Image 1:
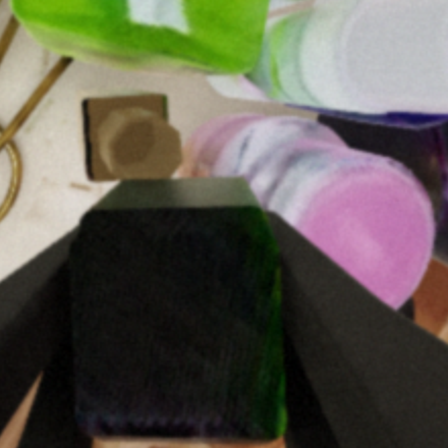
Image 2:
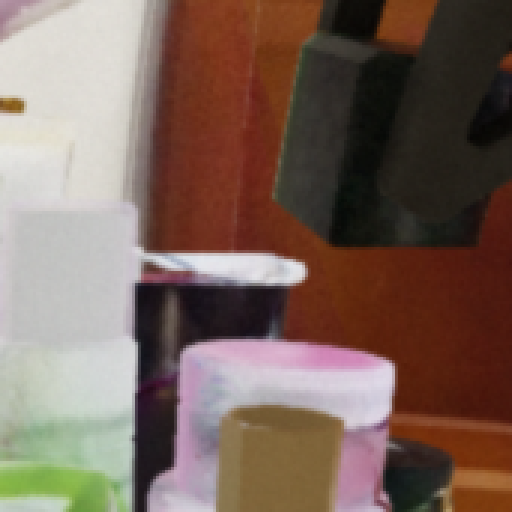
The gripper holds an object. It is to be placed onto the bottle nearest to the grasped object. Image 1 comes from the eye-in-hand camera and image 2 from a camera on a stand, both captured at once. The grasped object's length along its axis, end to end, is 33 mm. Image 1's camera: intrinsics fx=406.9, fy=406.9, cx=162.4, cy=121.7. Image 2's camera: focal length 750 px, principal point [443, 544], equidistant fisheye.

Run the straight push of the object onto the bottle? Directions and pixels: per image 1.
No. Tilt the object's rear end 20 deg to the right and 6 deg toward the bottom of the picture, pivoting on its leading end. Shift the object 14 mm toward the top of the picture. Then guide it straight on.
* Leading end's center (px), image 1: [184, 252]
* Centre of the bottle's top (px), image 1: [146, 152]
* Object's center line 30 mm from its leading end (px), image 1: [176, 323]
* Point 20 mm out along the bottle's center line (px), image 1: [164, 167]
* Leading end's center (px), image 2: [374, 220]
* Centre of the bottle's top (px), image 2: [283, 417]
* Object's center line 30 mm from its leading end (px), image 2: [410, 67]
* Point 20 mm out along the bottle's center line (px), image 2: [293, 310]
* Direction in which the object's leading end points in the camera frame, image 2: [-0.24, 0.73, 0.64]
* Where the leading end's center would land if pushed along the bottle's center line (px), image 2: [350, 416]
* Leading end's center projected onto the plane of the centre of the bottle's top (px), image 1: [144, 199]

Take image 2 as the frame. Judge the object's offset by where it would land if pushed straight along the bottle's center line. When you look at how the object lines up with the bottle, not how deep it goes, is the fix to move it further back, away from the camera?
No

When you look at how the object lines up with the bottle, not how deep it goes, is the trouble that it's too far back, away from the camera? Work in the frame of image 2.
Yes
